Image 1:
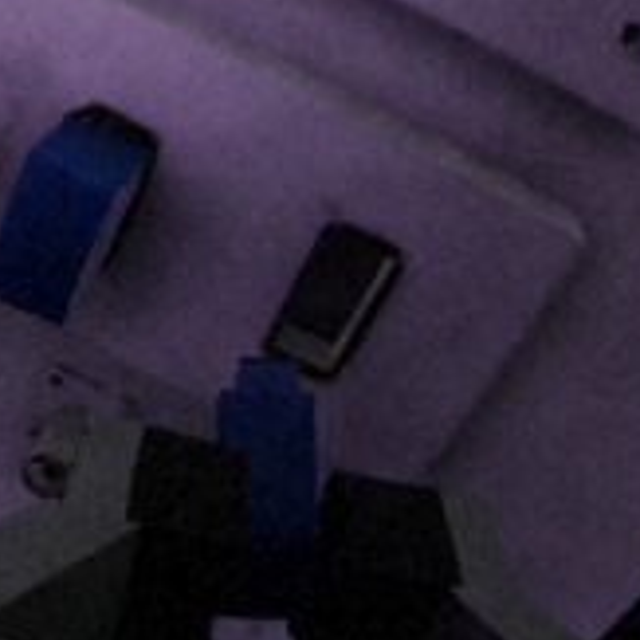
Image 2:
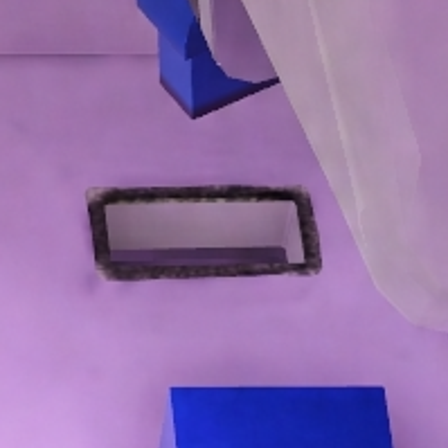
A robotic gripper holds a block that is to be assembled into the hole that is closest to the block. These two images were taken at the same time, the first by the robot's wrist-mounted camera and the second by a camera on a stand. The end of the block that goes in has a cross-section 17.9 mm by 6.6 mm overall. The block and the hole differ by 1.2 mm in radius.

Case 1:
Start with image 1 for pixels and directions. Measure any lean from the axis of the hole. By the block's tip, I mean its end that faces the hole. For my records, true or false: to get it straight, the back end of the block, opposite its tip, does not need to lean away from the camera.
False
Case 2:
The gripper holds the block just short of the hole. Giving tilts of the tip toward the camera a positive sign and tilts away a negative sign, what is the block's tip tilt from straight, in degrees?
-6°
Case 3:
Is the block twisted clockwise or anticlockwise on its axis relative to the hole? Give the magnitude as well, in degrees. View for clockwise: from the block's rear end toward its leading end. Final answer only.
anticlockwise, 24 deg
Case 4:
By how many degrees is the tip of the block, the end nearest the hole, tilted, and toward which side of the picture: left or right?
8° to the left
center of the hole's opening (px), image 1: [332, 306]
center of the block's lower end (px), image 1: [267, 428]
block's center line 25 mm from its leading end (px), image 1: [264, 572]
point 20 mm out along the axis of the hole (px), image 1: [311, 385]
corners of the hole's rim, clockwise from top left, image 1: [336, 230], [397, 260], [327, 376], [270, 348]
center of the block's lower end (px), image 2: [254, 68]
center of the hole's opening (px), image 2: [205, 231]
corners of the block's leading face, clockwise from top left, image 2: [159, 84], [314, 16], [349, 53], [192, 122]
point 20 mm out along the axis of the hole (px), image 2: [227, 109]
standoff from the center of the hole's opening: 30.2 mm
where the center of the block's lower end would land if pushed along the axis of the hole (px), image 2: [218, 256]
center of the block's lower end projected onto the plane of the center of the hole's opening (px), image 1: [306, 300]
